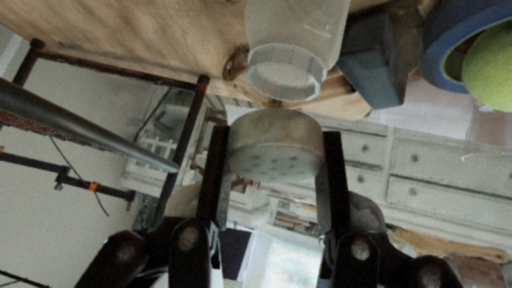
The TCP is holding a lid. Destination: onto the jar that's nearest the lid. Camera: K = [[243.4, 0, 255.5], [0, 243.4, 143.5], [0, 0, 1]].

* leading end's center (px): [274, 135]
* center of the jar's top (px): [282, 85]
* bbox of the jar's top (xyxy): [246, 62, 319, 102]
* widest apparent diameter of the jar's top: 76 px
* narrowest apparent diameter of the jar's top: 37 px
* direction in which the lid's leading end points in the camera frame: [0.06, -0.86, 0.50]
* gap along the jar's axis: 24.7 mm
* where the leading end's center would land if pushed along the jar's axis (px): [287, 85]
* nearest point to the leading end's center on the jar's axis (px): [269, 134]
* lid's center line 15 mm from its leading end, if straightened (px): [266, 167]

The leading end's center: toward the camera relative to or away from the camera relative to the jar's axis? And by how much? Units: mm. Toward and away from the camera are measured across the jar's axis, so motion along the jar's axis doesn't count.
toward, 0.5 mm

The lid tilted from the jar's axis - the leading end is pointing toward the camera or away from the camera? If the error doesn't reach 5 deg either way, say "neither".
away

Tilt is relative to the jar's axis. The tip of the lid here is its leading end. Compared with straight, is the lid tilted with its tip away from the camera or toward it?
It's tilted with its tip away from the camera.

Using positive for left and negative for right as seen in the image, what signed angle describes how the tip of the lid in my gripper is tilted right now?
11°

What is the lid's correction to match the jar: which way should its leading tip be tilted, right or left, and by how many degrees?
Right, 11 degrees
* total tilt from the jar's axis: 20 deg
